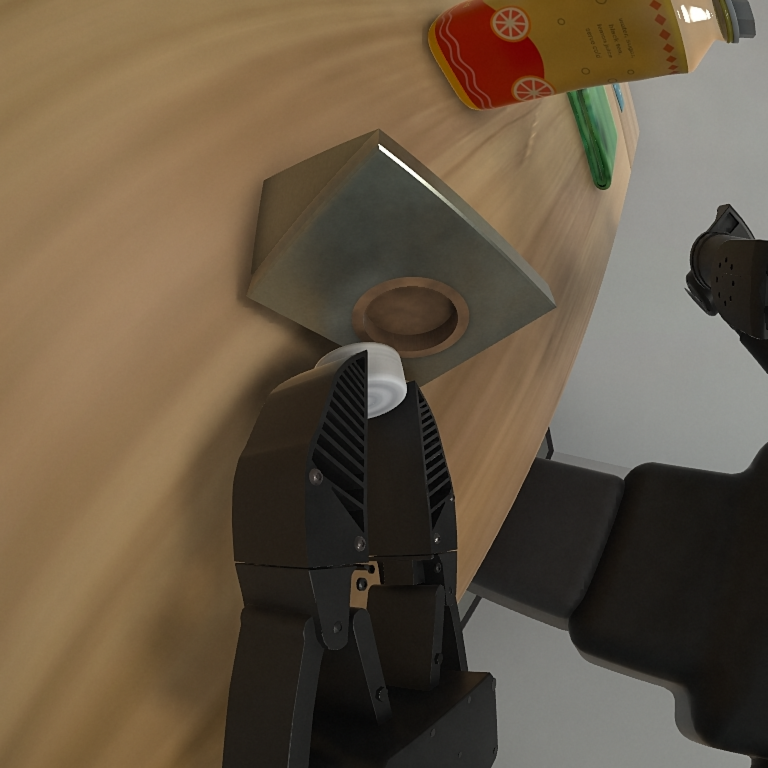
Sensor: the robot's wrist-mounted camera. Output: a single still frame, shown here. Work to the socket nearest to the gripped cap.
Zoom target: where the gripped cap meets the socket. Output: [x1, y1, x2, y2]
[250, 140, 550, 440]
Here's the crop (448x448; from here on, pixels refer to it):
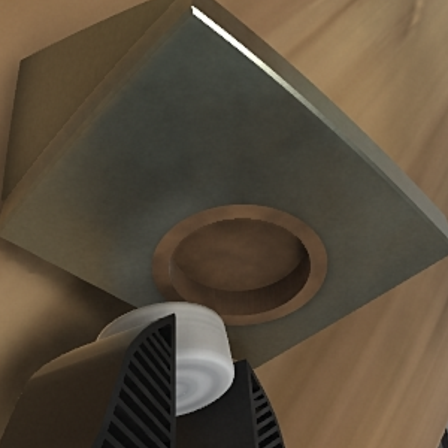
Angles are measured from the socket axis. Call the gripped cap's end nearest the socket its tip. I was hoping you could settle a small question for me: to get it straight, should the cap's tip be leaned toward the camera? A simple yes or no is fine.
No
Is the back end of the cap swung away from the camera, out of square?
Yes
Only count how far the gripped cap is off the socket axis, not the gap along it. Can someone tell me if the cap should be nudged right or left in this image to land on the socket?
It should be nudged right.
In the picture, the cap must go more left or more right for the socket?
More right
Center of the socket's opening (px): (239, 271)
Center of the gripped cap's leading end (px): (160, 341)
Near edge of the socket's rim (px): (244, 218)
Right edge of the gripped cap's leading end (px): (224, 329)
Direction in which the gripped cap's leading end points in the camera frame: [-0.22, -0.85, 0.48]
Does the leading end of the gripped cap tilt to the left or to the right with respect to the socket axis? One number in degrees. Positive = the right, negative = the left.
-13
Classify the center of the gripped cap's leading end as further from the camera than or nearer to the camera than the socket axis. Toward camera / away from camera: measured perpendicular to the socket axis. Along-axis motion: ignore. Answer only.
Further
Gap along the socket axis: 8 mm
